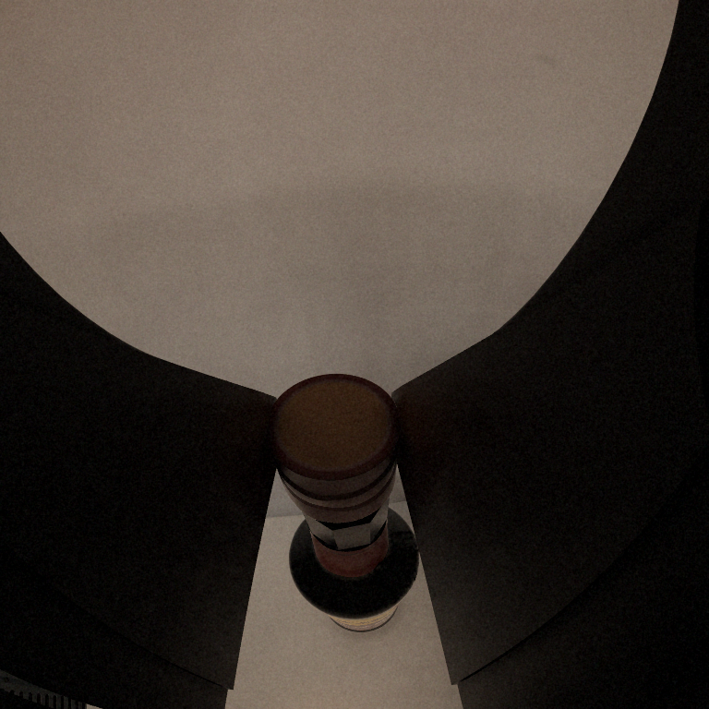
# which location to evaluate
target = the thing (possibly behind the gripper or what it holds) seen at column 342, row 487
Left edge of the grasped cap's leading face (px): (283, 480)
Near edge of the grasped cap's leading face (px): (347, 524)
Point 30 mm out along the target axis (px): (333, 428)
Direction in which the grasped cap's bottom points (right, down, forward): [0.04, 0.76, 0.65]
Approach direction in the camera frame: [0.04, 0.72, 0.69]
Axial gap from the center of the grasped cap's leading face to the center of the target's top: 3.7 mm
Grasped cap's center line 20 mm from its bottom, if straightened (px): (333, 435)
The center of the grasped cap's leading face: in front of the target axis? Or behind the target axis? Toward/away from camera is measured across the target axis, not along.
Behind
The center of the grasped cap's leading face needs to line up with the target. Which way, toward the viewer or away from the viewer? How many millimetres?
Toward, 2.6 mm
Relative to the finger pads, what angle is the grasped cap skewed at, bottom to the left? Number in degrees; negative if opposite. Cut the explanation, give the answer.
-1
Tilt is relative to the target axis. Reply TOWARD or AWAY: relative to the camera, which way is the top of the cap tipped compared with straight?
AWAY
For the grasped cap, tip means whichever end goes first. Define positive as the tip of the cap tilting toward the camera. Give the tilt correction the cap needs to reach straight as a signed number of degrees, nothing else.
-3
